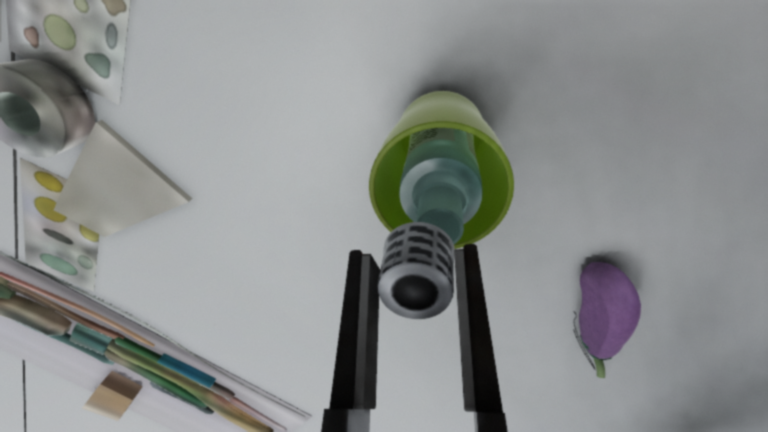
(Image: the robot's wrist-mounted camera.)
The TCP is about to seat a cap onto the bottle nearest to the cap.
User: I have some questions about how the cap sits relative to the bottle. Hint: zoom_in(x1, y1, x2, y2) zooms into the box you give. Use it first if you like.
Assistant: zoom_in(360, 180, 490, 310)
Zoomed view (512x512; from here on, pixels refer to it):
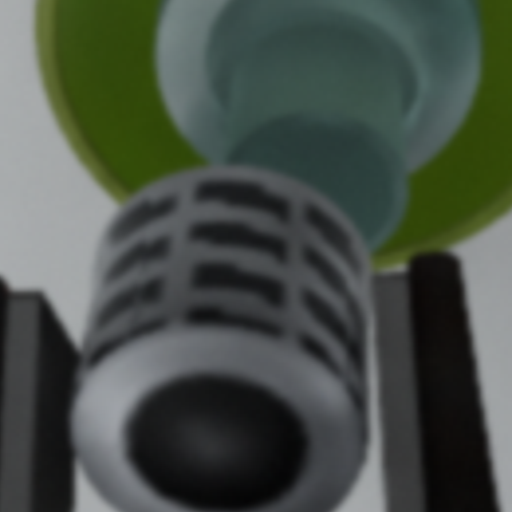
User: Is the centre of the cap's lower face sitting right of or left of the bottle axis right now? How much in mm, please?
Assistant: left, 7.9 mm
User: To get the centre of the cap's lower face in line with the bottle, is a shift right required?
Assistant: yes
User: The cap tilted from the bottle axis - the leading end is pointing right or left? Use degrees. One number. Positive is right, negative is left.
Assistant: 0
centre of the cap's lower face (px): (231, 284)
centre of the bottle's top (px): (313, 192)
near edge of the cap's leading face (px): (234, 165)
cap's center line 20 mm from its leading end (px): (218, 420)
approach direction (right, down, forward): [0.13, -0.51, 0.85]
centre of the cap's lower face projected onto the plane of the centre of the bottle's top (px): (239, 189)
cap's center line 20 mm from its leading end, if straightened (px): (219, 422)
